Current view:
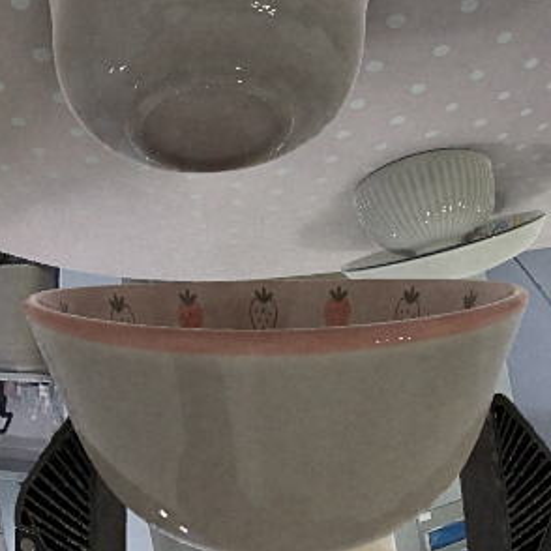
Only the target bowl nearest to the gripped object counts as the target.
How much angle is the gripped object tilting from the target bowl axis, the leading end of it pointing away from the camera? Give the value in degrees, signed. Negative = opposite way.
-15.9
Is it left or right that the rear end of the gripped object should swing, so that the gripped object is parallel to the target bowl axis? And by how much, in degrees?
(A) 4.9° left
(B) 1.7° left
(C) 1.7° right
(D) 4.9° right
D
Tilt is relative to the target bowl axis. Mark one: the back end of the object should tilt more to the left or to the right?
right
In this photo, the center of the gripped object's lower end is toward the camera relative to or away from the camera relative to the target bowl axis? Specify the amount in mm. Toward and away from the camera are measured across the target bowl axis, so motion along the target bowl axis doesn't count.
Away, 3.4 mm
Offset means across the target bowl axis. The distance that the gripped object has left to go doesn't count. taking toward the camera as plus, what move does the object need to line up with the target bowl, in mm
+3.4 mm
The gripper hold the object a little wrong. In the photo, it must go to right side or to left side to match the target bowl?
Left side
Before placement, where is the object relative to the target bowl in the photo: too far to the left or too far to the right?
It's too far to the right.
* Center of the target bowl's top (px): (210, 134)
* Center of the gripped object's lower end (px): (275, 291)
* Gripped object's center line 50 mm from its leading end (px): (282, 462)
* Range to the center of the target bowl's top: 12.6 cm
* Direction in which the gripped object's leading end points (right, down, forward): [-0.02, -0.99, 0.12]
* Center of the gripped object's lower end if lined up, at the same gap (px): (220, 294)
